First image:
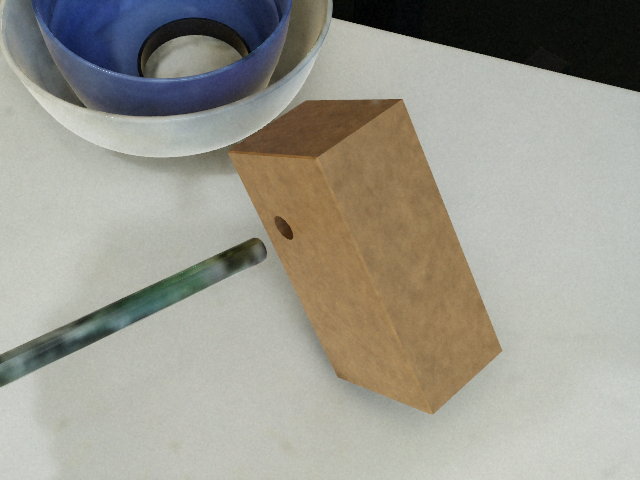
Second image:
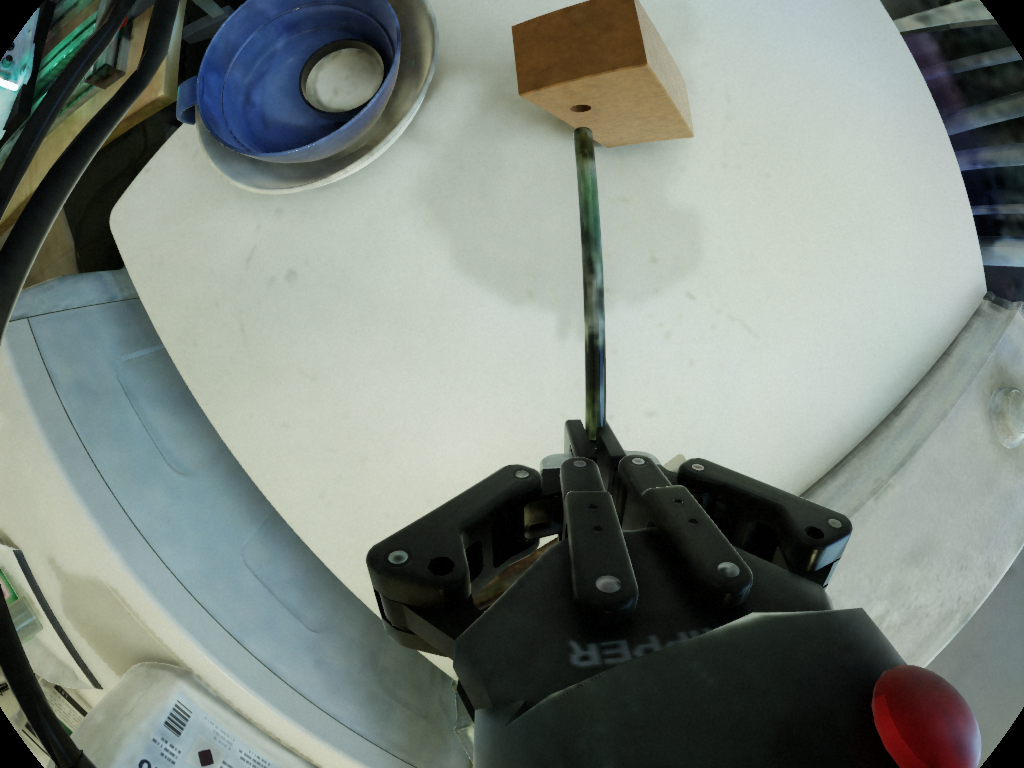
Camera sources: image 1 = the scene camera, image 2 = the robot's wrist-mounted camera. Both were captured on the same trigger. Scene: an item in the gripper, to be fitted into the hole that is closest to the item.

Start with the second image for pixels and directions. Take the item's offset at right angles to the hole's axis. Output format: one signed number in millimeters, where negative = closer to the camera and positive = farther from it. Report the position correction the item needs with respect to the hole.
-2
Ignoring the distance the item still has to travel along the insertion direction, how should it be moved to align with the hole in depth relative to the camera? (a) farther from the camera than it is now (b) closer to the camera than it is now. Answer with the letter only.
b
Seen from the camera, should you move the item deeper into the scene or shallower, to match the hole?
Shallower
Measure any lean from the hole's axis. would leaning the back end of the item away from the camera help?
yes
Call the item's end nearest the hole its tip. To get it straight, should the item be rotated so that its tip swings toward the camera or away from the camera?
Toward the camera
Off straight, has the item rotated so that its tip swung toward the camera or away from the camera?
Away from the camera
